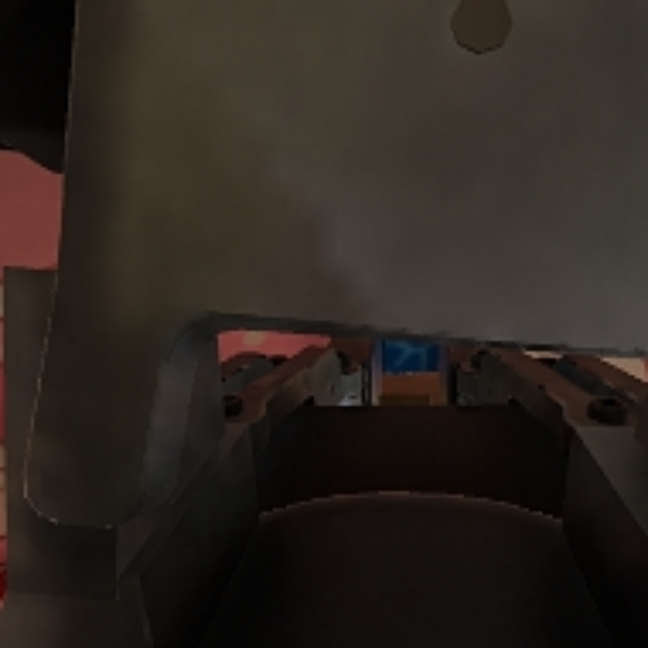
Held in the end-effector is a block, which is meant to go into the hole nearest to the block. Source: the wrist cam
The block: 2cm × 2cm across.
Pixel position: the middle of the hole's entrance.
(400, 401)

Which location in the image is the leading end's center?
(406, 367)

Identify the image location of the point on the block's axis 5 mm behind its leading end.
(406, 353)

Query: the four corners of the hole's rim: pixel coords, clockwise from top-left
(371, 394), (430, 394), (433, 409), (367, 409)

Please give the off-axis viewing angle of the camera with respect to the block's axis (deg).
78 degrees

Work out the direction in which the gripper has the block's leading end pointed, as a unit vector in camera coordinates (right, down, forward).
[0.01, 0.97, 0.24]

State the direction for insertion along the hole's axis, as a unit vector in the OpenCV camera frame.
[0.02, 0.97, 0.22]

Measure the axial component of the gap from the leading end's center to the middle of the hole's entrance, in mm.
13.6 mm

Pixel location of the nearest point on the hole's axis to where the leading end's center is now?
(400, 363)

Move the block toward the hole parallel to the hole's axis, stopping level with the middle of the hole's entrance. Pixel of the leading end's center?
(406, 406)

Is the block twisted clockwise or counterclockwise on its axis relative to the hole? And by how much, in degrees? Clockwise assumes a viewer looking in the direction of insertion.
counterclockwise, 16 degrees

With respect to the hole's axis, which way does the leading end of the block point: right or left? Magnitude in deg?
0 degrees

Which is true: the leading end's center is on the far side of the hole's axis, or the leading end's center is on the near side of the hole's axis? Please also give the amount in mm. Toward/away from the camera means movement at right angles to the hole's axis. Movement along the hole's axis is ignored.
Unclear from this view: somewhere between 14.0 mm to the near side and 7.0 mm to the far side. I'd look again from closer, or from another side.

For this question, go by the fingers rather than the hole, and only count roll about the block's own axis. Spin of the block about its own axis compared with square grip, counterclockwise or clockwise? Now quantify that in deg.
counterclockwise, 17 degrees
